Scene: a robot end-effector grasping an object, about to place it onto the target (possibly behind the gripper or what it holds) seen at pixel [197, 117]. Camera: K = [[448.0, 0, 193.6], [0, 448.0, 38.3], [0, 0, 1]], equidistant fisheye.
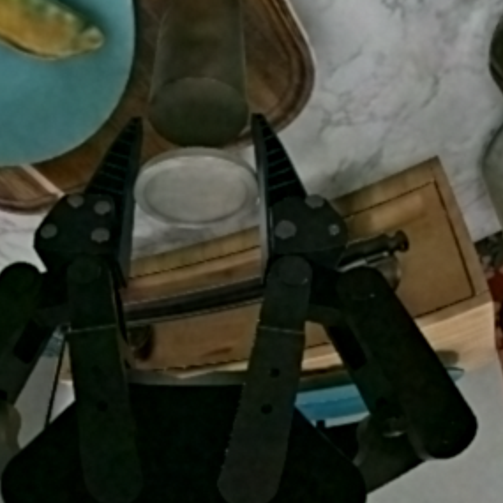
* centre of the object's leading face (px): [196, 185]
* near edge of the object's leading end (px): [198, 145]
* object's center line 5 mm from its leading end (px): [196, 197]
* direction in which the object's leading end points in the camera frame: [0.01, -0.58, 0.82]
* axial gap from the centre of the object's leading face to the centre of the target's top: 29.2 mm
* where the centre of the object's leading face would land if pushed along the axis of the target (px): [198, 125]
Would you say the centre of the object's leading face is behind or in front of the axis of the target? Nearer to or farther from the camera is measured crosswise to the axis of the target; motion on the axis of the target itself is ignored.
behind
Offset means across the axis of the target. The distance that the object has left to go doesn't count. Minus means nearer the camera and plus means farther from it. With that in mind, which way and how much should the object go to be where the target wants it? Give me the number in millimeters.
-4.6 mm
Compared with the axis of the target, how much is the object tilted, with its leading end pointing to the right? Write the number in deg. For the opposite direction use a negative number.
-1.2
